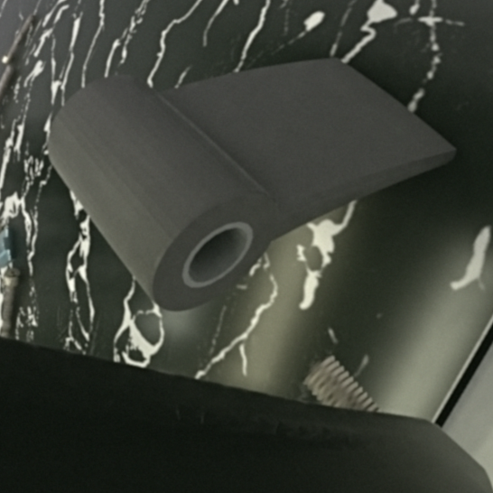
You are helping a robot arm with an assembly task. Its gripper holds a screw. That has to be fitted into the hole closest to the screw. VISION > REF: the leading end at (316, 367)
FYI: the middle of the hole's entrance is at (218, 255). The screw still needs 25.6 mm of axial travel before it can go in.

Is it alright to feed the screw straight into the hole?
Yes. It's lined up and straight, so guide it straight in.
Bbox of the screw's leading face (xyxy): [300, 353, 331, 381]
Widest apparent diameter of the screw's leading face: 41 px
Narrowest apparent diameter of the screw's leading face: 7 px
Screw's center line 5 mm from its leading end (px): (338, 392)
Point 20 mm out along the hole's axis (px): (294, 341)
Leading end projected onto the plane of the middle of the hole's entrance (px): (214, 253)
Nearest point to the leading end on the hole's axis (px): (318, 368)
